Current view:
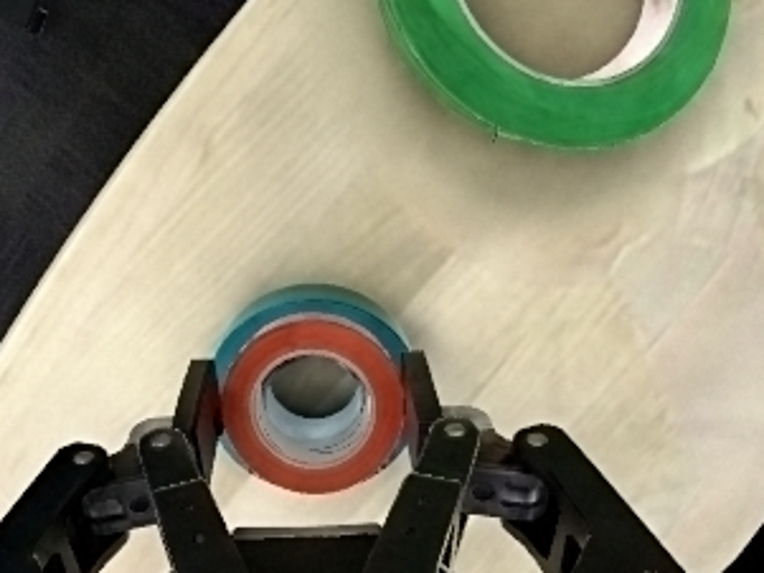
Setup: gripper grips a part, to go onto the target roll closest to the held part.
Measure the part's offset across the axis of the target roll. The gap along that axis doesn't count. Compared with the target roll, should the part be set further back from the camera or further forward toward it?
Further back
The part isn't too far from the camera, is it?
No, it isn't.
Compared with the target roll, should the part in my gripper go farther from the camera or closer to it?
It should go farther from the camera.
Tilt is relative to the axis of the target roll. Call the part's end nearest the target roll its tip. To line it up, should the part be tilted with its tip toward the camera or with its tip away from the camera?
Tilt it 12° with its tip toward the camera.
